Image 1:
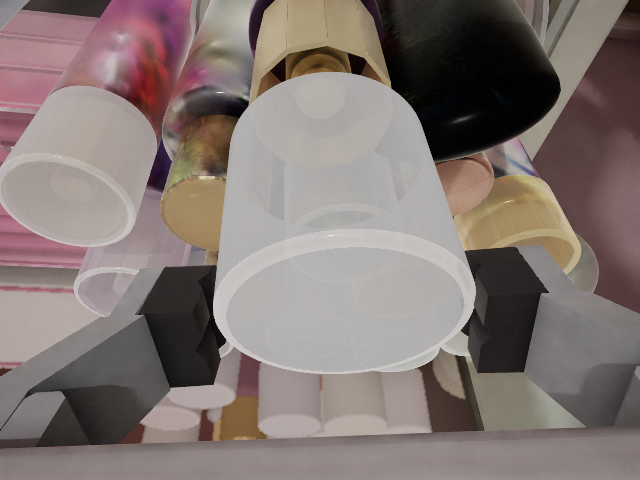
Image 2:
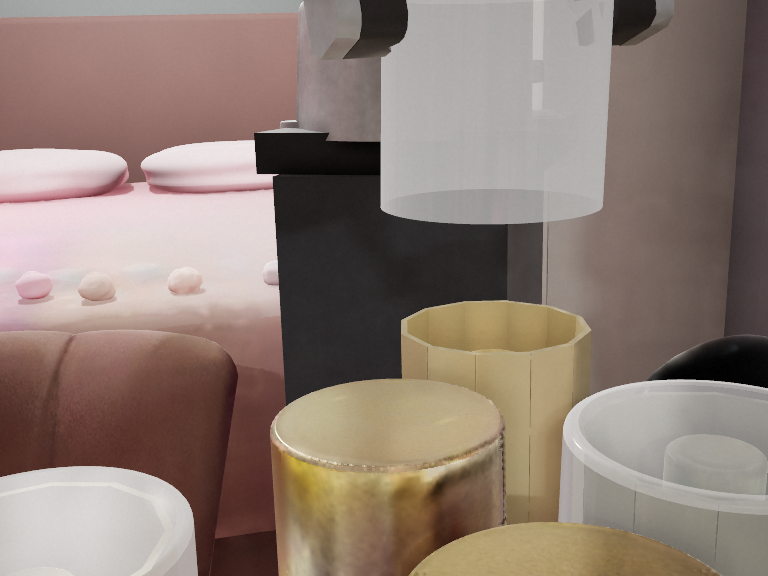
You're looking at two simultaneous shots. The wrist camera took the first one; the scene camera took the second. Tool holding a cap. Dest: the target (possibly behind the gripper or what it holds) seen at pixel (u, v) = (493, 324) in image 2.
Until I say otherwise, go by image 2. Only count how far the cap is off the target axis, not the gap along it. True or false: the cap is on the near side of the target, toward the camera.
False
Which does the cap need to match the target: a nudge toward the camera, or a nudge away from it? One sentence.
It needs a nudge toward the camera.
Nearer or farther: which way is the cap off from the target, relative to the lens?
Farther
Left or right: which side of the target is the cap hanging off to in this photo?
left
